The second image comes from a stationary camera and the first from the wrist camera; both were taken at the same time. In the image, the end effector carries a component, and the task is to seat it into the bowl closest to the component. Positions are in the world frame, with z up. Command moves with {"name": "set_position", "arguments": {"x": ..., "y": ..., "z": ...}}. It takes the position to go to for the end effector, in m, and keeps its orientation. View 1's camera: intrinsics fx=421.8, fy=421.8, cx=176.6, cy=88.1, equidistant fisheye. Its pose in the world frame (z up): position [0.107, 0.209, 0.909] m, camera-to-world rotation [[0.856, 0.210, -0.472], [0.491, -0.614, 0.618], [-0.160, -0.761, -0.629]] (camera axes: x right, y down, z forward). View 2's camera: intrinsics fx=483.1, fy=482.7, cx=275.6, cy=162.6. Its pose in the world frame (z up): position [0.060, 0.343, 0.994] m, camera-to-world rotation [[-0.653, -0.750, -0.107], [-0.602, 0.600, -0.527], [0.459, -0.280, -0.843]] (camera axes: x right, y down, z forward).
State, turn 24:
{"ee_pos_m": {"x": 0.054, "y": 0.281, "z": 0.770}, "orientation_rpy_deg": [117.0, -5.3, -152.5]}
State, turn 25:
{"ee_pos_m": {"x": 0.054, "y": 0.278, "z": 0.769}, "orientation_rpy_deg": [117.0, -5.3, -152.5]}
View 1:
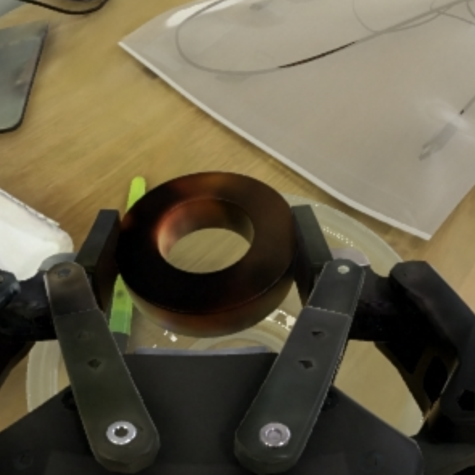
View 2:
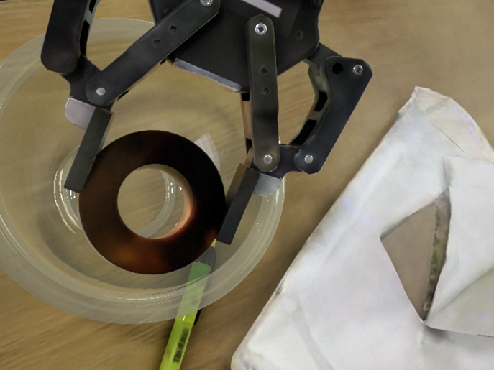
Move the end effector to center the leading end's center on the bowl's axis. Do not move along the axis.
{"name": "set_position", "arguments": {"x": 0.076, "y": 0.252, "z": 0.769}}
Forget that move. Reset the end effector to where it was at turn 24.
{"name": "set_position", "arguments": {"x": 0.054, "y": 0.281, "z": 0.770}}
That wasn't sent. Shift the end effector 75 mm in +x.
{"name": "set_position", "arguments": {"x": 0.129, "y": 0.278, "z": 0.769}}
